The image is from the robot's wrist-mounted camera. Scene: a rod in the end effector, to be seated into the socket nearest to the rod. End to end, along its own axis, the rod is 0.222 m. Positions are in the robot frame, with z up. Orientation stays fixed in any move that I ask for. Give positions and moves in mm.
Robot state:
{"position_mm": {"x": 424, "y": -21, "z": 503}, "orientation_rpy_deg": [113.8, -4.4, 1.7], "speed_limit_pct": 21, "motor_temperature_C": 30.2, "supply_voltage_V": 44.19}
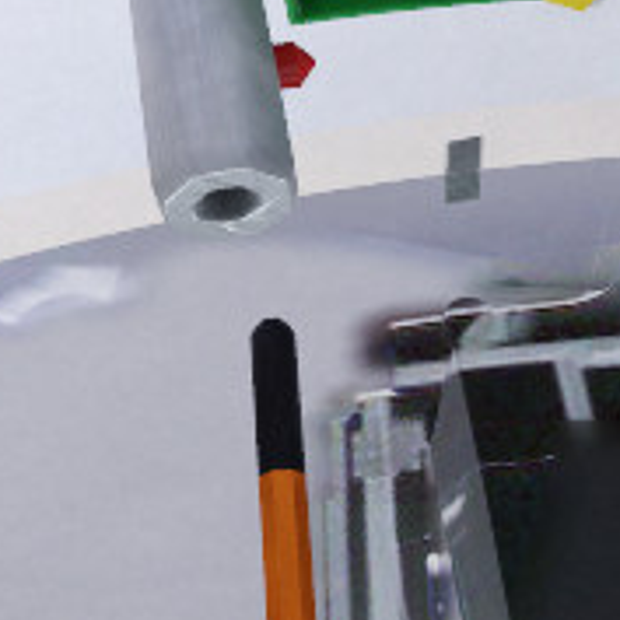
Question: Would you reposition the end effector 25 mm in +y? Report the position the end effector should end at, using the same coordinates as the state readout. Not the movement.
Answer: {"x": 424, "y": 4, "z": 503}
